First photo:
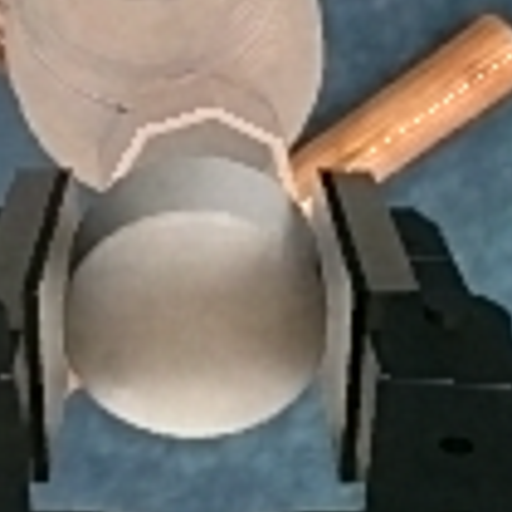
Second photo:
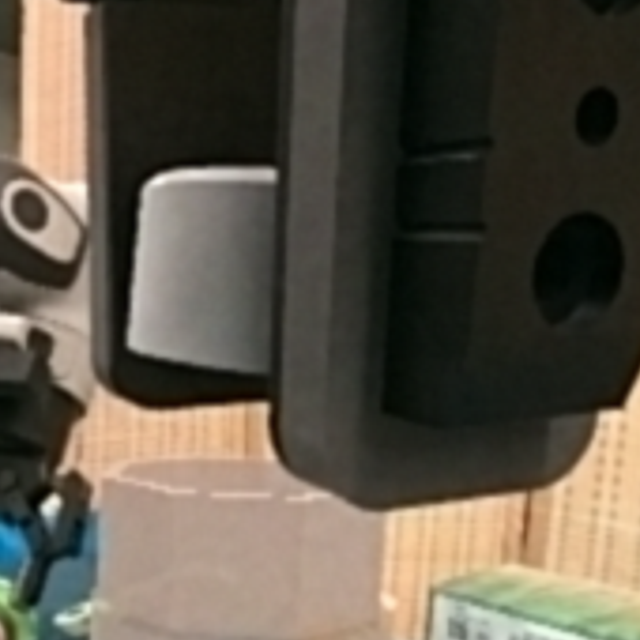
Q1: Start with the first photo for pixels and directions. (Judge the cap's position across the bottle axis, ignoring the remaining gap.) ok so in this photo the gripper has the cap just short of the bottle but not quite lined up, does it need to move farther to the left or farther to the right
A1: farther to the right
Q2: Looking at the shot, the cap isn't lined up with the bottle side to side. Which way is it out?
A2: Left
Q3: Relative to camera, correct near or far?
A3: Near
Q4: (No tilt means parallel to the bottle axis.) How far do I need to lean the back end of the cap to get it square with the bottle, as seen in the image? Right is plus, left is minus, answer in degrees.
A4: 6°
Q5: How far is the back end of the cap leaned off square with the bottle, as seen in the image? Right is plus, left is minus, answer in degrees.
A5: -6°
